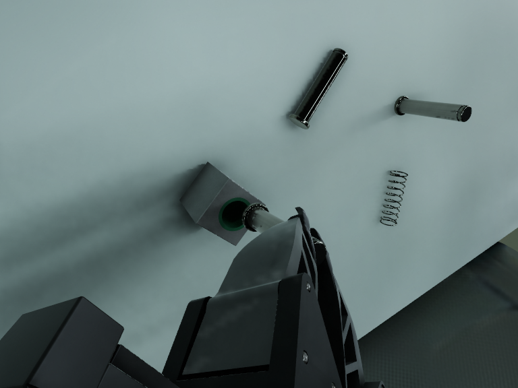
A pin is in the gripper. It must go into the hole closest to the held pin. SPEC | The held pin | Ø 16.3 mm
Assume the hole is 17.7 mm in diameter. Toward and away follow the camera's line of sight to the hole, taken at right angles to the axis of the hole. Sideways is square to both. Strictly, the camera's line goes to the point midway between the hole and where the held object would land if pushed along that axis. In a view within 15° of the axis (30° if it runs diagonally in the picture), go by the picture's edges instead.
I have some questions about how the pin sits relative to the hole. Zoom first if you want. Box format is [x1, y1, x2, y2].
[190, 160, 290, 260]
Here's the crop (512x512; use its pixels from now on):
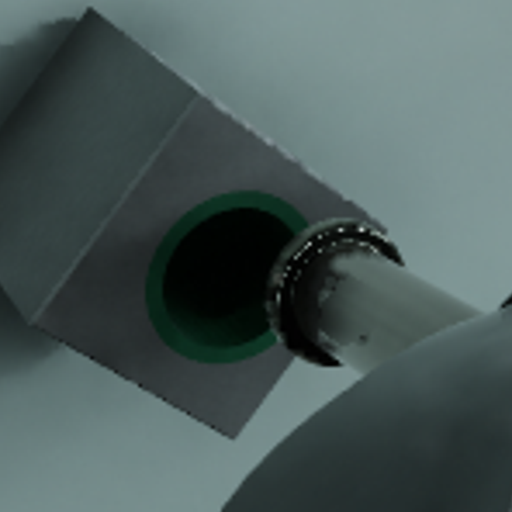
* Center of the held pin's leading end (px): (331, 289)
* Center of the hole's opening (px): (234, 278)
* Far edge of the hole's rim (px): (279, 320)
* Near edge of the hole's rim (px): (185, 234)
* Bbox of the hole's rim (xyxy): [162, 207, 302, 347]
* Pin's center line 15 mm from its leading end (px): (394, 328)
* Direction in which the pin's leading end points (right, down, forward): [-0.44, -0.21, 0.88]
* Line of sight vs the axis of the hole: 33 deg
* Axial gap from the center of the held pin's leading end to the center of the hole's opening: 15.6 mm
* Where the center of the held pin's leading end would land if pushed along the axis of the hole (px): (274, 238)
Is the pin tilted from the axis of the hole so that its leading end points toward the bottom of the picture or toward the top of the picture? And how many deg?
Down, 5 deg
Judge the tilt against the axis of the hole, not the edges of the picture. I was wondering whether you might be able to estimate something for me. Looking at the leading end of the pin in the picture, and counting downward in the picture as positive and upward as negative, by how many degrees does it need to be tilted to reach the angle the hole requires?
-5°
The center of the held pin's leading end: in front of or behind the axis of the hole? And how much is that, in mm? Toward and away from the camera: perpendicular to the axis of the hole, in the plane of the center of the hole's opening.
Behind, 0.2 mm
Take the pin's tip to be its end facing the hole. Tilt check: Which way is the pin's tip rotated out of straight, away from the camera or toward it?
The tip is rotated 6° away from the camera.
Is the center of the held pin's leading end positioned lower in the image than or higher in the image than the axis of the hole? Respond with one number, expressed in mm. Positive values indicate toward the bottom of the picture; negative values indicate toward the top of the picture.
-6.7
